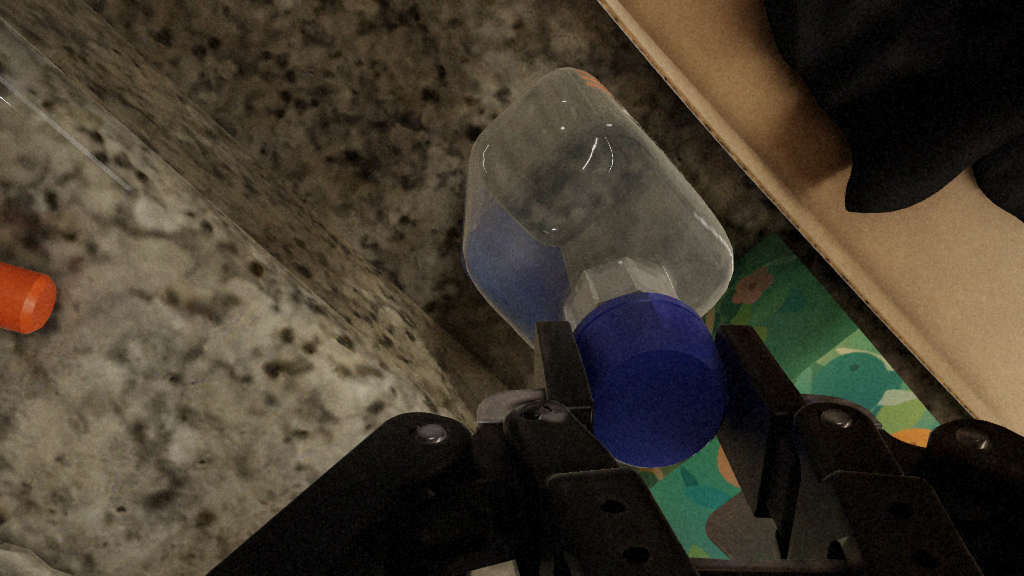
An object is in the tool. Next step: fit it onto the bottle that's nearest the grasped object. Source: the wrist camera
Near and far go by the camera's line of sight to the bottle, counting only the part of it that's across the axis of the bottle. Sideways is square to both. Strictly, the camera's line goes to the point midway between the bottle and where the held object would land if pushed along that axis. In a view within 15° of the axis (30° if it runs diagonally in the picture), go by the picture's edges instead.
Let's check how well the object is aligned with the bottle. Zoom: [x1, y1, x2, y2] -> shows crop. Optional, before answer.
[500, 240, 720, 460]
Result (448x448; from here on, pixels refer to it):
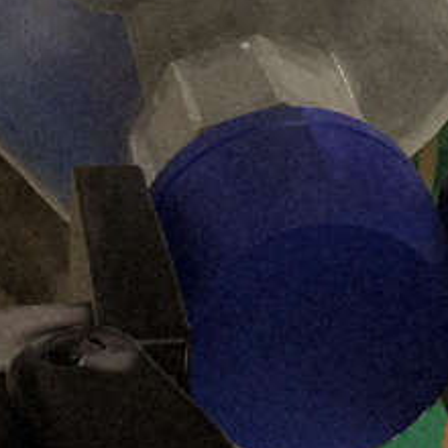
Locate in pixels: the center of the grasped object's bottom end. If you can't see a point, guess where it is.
(280, 244)
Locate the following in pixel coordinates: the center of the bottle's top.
(268, 205)
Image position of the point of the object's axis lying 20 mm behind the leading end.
(318, 338)
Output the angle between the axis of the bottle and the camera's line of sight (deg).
27 degrees
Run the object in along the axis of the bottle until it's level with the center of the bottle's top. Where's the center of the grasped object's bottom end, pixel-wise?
(277, 235)
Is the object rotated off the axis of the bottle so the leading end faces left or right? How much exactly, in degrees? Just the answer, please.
0 degrees
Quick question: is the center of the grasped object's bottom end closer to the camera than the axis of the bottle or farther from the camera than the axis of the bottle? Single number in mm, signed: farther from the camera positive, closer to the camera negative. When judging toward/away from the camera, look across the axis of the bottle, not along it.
4
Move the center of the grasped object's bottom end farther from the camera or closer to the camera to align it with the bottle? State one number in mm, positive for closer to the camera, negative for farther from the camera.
4
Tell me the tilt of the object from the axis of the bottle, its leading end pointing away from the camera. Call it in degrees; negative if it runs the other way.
1
